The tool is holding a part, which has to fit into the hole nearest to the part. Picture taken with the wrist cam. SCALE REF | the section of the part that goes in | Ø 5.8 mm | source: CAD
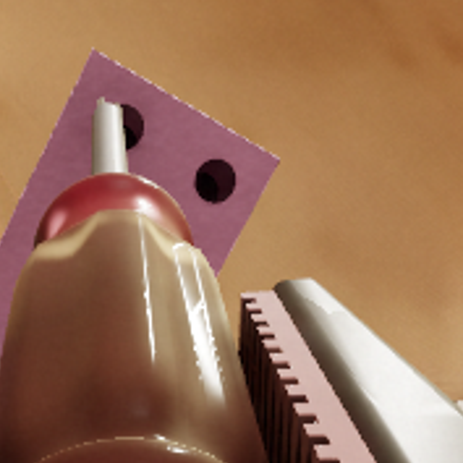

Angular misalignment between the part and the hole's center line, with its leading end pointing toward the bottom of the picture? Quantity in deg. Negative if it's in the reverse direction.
-16
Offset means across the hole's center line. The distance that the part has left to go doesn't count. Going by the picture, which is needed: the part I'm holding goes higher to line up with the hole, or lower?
lower
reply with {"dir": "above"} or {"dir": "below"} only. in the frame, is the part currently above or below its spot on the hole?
{"dir": "above"}
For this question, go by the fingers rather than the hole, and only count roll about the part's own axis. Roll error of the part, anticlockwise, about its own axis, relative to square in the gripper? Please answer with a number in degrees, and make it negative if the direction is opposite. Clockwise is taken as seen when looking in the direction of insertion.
-20
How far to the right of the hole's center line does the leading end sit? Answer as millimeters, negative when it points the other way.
-3.6
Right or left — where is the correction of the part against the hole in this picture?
Right
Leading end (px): (106, 110)
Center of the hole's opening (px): (123, 127)
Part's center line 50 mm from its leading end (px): (109, 164)
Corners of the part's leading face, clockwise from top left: (98, 94), (121, 101), (114, 126), (91, 119)
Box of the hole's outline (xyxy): [102, 104, 143, 149]
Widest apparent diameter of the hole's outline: 46 px
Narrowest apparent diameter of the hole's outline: 42 px
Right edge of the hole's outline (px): (144, 127)
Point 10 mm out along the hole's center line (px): (124, 121)
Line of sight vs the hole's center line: 6°
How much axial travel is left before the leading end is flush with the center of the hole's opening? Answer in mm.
Unclear from nearly end-on: roughly 3 to 30 mm. A side view would help.
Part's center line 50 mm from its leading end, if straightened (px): (110, 70)
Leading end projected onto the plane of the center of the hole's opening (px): (106, 119)
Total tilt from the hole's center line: 16°
